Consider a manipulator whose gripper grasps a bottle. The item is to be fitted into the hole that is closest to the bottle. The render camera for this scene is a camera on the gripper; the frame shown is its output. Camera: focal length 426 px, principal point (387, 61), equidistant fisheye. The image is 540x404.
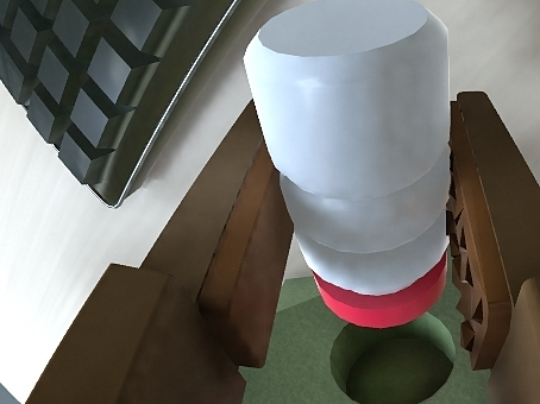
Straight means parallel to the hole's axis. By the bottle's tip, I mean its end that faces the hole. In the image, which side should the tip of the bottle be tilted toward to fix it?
Right
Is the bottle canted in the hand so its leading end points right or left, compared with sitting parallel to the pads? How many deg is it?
Right, 3.1°
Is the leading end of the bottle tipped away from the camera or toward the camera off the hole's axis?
Away
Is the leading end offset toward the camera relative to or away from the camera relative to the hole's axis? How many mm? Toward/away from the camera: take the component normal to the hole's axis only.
Away, 4.9 mm
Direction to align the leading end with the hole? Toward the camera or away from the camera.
Toward
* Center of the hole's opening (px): (391, 354)
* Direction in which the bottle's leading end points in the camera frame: [0.09, 0.90, 0.43]
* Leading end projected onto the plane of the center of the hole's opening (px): (396, 331)
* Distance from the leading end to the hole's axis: 5.4 mm
